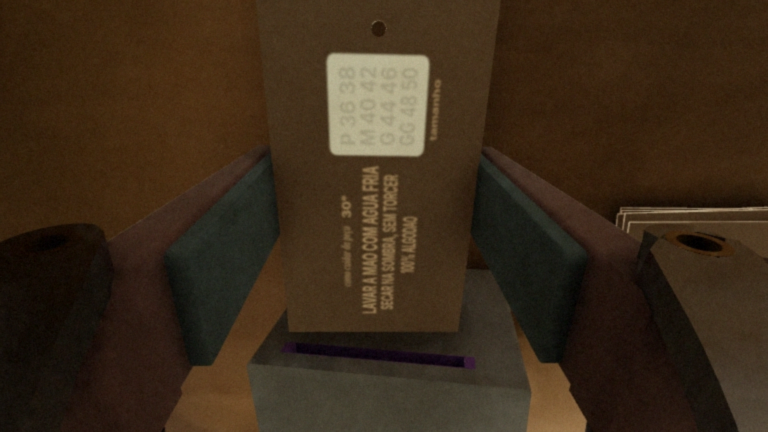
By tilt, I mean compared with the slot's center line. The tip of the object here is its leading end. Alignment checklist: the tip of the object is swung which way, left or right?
left
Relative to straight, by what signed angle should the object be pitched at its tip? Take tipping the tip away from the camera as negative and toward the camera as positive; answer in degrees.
+4°
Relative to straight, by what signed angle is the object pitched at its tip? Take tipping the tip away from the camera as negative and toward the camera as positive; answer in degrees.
-4°
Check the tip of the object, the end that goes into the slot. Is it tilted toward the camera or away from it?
Away from it
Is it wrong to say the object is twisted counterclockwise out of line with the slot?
No
